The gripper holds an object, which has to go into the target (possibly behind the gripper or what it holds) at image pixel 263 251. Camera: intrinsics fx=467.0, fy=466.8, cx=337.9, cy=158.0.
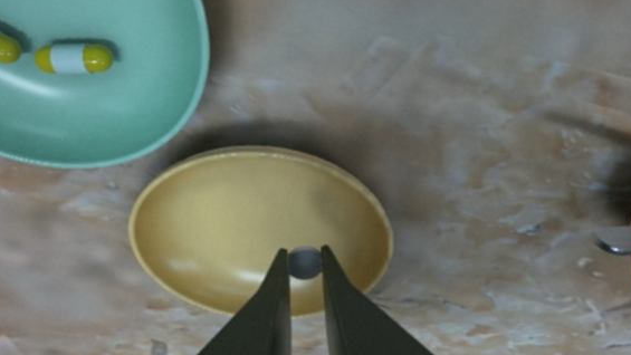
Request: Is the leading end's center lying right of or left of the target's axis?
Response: Right
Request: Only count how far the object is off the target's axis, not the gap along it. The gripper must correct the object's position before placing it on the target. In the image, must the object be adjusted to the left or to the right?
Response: To the left
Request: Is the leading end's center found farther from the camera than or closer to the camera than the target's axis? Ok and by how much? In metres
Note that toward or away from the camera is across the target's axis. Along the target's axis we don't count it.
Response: Closer, 0.015 m
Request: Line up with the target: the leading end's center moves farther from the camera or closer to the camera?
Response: Farther
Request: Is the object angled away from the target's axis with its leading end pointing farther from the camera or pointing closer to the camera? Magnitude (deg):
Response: Farther, 13°
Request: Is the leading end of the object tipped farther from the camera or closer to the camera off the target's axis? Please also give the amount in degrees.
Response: Farther, 13°
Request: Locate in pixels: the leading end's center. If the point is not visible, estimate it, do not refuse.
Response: (304, 258)
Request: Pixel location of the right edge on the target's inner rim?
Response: (385, 261)
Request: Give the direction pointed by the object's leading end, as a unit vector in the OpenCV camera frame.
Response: [-0.09, -0.47, 0.88]
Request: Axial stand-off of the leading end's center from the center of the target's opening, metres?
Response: 0.013 m
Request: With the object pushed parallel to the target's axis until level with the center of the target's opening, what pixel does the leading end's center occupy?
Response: (306, 229)
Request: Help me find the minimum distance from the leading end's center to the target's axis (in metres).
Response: 0.021 m
